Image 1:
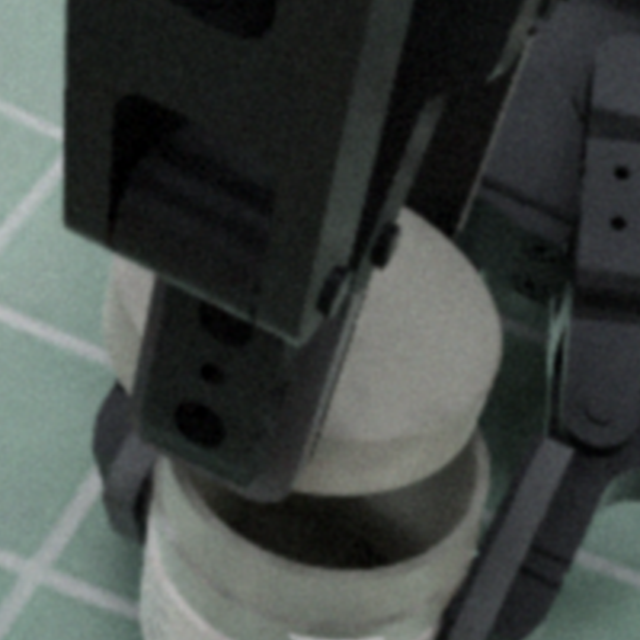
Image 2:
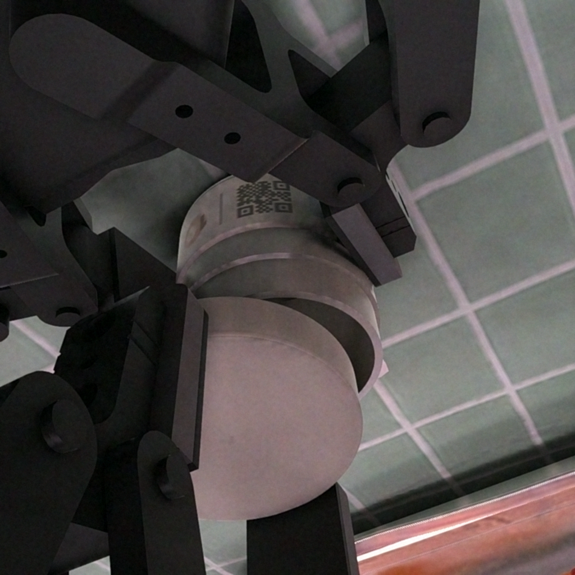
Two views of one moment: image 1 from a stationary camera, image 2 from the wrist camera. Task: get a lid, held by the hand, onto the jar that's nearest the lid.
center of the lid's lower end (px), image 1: (297, 353)
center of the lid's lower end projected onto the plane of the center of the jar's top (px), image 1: (289, 394)
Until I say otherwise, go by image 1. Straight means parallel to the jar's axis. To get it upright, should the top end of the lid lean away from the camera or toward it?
toward
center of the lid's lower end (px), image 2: (229, 397)
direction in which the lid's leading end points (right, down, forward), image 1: [-0.32, 0.58, 0.75]
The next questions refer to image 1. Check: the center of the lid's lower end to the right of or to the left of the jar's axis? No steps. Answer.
left
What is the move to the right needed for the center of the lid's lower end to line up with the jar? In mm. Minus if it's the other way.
+7.5
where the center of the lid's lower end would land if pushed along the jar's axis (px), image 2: (229, 367)
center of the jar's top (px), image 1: (332, 448)
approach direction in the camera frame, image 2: [-0.07, -0.67, 0.74]
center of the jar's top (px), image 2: (279, 367)
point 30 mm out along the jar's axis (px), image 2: (288, 489)
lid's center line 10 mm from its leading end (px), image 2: (228, 434)
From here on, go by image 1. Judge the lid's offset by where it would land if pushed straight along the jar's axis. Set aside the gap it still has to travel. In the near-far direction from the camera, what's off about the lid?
It's too far from the camera.
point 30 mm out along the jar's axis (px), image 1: (368, 295)
